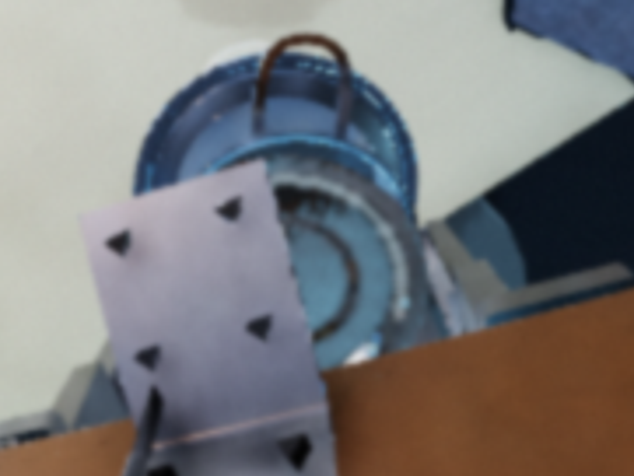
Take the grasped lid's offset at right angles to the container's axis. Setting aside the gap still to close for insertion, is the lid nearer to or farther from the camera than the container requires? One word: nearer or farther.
farther
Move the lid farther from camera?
No
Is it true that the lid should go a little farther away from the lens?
No
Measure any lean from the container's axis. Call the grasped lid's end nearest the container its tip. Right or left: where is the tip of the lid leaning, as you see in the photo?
right
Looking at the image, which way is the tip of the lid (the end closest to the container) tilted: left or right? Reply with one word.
right
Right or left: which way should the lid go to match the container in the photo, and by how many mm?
Right, 3.7 mm
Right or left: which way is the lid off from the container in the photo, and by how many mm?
Left, 3.7 mm
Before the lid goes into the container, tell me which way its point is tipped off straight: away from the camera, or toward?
Away
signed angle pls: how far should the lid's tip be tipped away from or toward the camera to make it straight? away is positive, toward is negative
-4°
